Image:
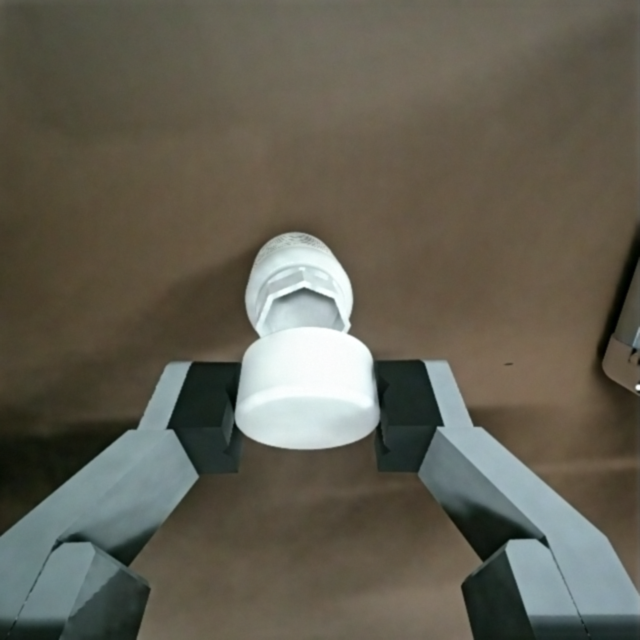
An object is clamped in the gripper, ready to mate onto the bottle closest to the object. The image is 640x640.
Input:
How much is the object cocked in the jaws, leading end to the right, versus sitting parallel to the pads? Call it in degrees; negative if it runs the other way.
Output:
-1
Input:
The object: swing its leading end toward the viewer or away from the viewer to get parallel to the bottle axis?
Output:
Away
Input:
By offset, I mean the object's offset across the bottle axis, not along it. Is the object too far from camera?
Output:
Yes
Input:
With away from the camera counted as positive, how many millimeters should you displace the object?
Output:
-5 mm
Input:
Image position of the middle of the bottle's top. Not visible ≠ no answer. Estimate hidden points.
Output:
(304, 326)
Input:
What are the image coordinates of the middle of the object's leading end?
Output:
(308, 366)
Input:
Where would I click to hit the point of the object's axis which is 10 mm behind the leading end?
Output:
(308, 406)
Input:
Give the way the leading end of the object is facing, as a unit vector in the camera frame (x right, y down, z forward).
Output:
[-0.02, -0.77, 0.64]
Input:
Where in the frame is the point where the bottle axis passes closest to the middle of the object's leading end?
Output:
(307, 347)
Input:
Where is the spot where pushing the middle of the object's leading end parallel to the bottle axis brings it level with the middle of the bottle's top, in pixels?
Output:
(304, 343)
